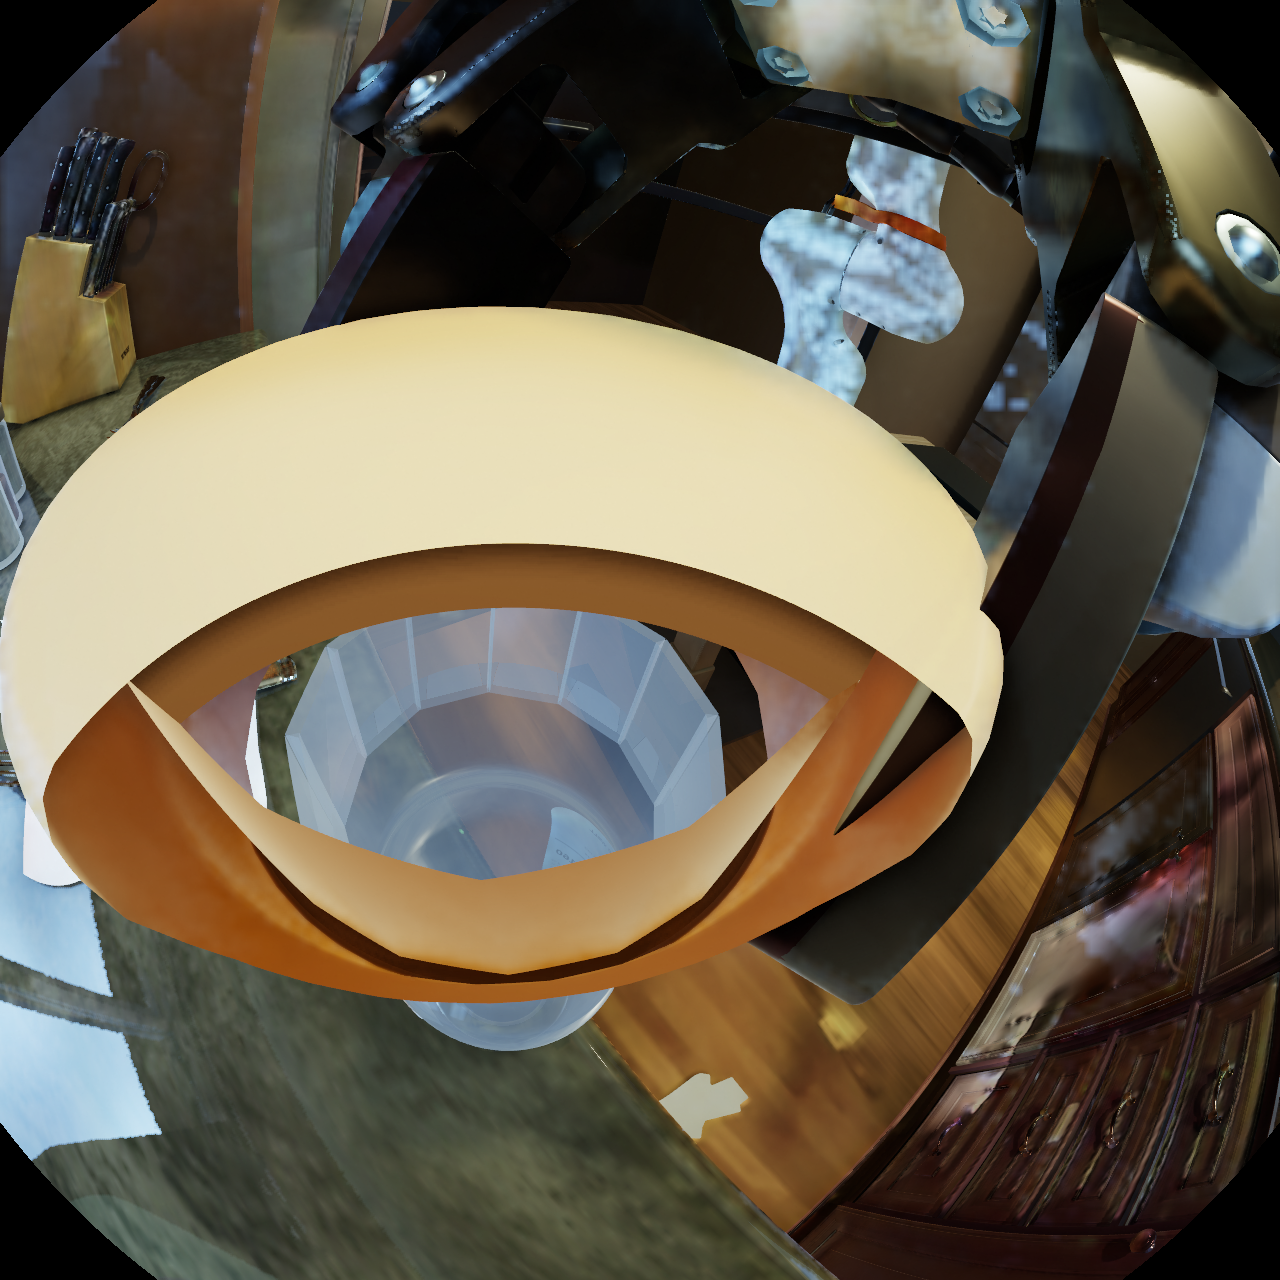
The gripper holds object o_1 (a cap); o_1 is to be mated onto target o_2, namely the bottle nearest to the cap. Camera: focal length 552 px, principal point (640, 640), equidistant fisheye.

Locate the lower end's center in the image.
(503, 696)
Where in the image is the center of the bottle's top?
(513, 727)
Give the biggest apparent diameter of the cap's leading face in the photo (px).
547
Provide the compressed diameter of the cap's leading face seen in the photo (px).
461
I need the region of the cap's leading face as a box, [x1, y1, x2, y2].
[233, 532, 780, 994]
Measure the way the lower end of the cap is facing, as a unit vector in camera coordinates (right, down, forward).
[-0.16, 0.70, 0.70]
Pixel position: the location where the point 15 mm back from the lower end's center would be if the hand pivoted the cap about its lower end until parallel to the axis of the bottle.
(518, 544)
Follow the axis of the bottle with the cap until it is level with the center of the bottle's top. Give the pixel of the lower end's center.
(500, 738)
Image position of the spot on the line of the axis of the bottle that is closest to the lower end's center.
(518, 684)
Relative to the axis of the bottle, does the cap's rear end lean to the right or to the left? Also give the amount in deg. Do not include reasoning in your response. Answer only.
4° left
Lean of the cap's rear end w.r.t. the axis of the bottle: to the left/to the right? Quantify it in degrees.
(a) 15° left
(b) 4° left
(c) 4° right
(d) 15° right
b
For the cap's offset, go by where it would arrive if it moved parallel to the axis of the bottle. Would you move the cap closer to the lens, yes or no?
No
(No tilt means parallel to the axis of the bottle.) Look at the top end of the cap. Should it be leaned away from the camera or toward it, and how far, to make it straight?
Toward the camera, 2 degrees
